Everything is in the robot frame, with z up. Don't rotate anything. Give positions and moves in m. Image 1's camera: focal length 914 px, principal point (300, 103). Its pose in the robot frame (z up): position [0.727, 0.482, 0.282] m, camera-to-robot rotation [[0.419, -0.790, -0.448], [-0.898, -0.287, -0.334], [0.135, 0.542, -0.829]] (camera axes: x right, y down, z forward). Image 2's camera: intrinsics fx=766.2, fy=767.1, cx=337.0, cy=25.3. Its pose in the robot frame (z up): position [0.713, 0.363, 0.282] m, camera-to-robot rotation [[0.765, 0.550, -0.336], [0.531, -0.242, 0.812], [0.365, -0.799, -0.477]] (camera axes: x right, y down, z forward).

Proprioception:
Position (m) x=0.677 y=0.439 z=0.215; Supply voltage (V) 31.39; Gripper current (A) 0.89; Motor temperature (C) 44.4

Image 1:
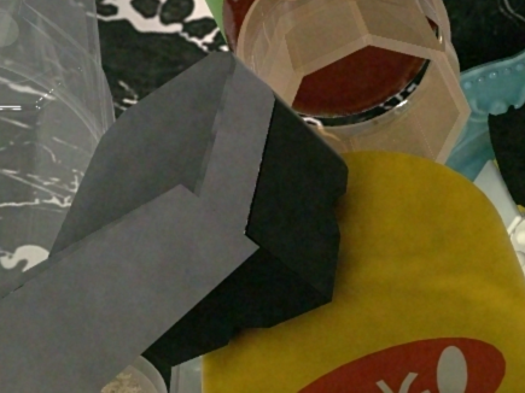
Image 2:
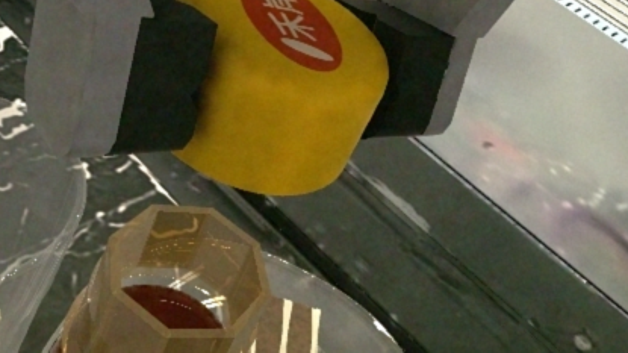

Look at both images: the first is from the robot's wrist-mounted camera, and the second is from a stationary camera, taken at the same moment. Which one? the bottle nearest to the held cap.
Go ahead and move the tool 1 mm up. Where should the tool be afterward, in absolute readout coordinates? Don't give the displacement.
x=0.677 y=0.439 z=0.216
